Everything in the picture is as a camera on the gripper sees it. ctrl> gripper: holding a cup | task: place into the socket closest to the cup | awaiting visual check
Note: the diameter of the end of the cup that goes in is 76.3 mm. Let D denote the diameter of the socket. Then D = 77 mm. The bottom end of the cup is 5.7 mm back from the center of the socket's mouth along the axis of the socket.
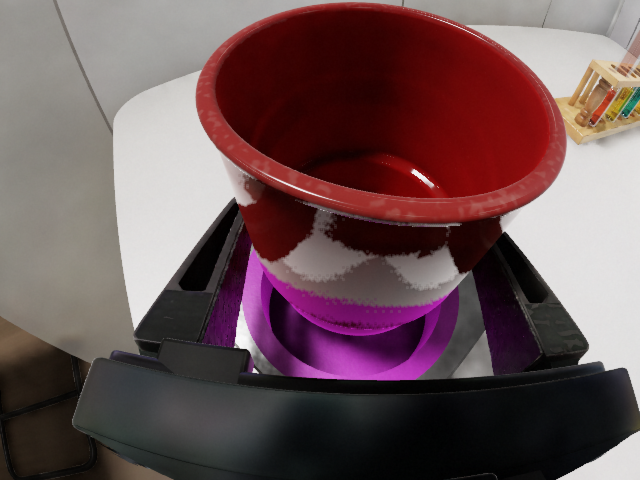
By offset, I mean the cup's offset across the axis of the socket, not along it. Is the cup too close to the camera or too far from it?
Too far
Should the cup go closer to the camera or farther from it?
Closer
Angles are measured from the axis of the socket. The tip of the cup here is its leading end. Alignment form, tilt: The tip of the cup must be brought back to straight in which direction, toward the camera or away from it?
The tip must be brought back 2° toward the camera.
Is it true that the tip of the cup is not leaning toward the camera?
Yes
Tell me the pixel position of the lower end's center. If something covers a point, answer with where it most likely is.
(357, 256)
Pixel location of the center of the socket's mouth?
(352, 284)
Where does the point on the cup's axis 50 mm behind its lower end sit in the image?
(371, 175)
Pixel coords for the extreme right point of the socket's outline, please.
(441, 300)
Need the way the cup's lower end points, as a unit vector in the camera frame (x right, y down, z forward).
[0.01, 0.51, 0.86]
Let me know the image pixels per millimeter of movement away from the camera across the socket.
2.2
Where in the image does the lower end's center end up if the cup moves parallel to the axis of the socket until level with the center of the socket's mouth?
(355, 262)
